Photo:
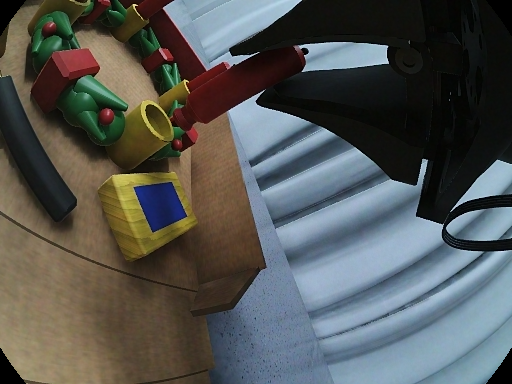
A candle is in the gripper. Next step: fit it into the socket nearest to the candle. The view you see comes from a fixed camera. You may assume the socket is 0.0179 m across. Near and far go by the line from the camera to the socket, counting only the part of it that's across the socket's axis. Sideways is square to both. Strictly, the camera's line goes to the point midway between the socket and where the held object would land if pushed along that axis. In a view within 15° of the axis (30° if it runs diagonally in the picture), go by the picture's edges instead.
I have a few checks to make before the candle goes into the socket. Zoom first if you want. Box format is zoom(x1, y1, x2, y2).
zoom(110, 30, 270, 190)
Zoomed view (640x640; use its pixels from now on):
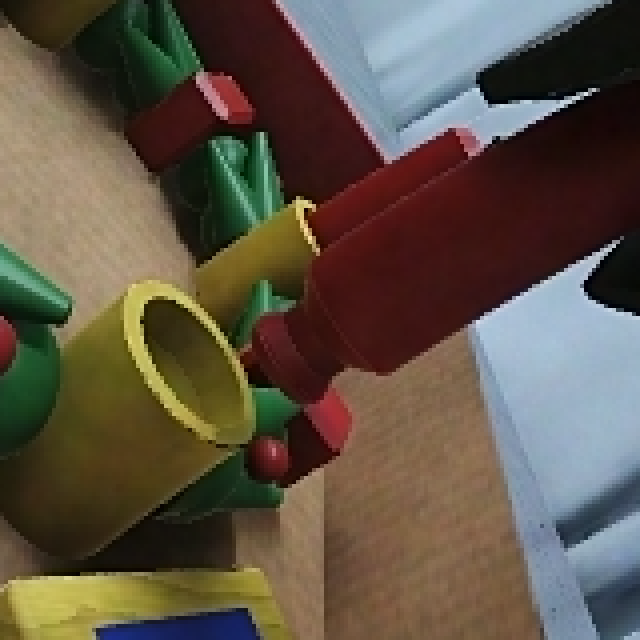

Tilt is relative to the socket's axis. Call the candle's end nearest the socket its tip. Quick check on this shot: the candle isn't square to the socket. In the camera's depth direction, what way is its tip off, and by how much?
Toward the camera, 3°

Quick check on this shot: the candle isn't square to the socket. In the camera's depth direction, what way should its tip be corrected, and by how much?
Away from the camera, 3°

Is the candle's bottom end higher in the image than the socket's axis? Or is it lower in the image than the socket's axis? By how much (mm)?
lower, 6.3 mm

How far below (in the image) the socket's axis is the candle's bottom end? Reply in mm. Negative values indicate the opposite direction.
6.3

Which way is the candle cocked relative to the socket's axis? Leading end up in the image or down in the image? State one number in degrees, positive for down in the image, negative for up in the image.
2

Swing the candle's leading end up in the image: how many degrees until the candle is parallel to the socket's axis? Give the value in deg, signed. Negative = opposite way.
2

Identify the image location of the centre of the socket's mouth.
(194, 361)

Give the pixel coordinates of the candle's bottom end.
(278, 366)

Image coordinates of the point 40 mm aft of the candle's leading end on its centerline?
(587, 175)

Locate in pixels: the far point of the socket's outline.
(221, 344)

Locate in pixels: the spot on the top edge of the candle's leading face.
(248, 324)

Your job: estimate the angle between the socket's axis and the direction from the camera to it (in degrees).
65°

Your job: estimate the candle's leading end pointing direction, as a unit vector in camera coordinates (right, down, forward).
[-0.87, 0.47, 0.17]

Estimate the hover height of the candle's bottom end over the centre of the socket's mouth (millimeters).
8.9 mm

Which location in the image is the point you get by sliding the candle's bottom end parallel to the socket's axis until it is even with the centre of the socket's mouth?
(219, 407)

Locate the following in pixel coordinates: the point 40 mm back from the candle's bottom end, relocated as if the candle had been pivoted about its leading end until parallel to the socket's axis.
(594, 185)
